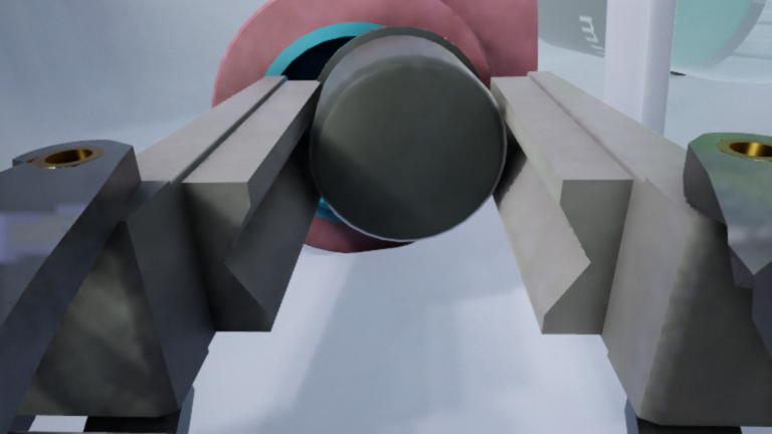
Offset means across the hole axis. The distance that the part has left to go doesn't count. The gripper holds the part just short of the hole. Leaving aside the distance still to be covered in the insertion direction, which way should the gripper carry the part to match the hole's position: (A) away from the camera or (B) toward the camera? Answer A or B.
A

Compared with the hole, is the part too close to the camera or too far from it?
Too close

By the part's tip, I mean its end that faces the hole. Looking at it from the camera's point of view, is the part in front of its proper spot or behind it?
front

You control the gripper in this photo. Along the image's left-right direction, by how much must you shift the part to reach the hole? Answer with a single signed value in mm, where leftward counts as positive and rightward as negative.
+9.3 mm

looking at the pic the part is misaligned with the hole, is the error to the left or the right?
to the right

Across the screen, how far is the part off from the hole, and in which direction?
9.3 mm to the right
